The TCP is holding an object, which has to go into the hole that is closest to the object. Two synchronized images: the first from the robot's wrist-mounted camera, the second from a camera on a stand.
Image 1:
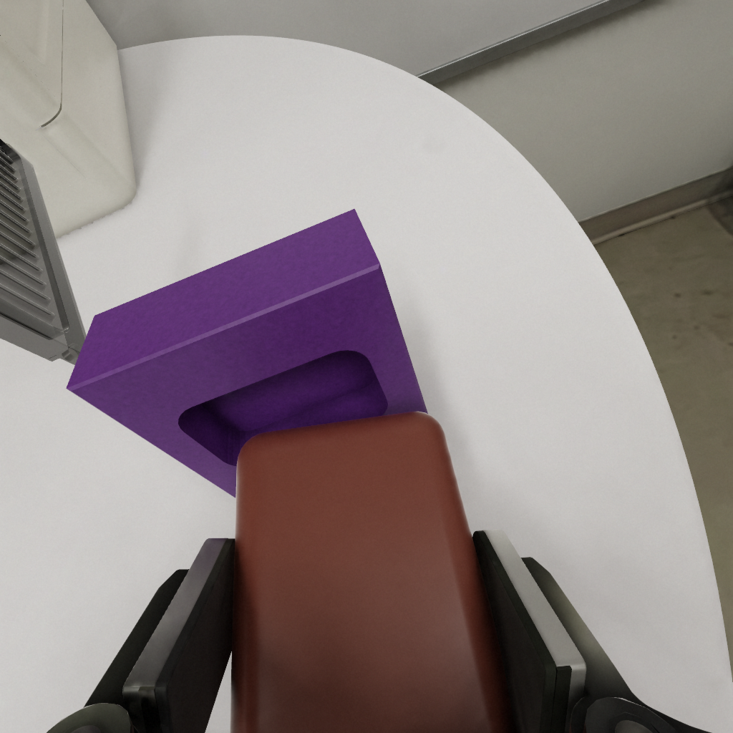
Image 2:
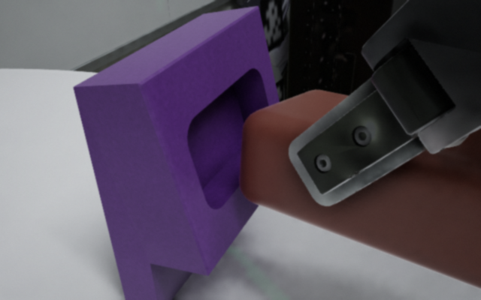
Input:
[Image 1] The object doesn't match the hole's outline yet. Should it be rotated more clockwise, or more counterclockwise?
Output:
It should be rotated more counterclockwise.

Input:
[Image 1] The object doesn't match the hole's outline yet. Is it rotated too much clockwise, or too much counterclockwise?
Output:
It's rotated too much clockwise.

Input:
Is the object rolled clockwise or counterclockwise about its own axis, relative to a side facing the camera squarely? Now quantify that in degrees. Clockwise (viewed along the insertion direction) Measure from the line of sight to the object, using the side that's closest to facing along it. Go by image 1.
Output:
counterclockwise, 1°

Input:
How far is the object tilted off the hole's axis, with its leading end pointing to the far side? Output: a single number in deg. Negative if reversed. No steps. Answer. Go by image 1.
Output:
-12

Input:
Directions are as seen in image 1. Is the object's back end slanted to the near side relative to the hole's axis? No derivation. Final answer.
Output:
no

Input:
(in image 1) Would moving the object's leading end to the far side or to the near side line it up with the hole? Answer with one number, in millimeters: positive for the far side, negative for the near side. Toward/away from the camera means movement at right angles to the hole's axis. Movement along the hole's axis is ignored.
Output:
-4

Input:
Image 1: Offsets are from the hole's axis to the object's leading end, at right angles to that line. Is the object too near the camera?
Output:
No
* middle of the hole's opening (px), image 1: (290,415)
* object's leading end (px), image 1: (342,435)
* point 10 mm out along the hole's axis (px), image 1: (294,444)
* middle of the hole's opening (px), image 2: (237,134)
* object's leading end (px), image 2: (272,138)
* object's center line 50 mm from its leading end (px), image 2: (399,174)
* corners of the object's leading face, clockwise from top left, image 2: (239,117), (305,92), (298,154), (235,191)
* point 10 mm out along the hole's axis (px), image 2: (260,135)
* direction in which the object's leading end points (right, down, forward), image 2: [-0.82, -0.26, 0.52]
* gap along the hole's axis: 8 mm
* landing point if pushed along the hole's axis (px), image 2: (255,137)
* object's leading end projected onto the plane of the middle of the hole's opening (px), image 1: (337,415)
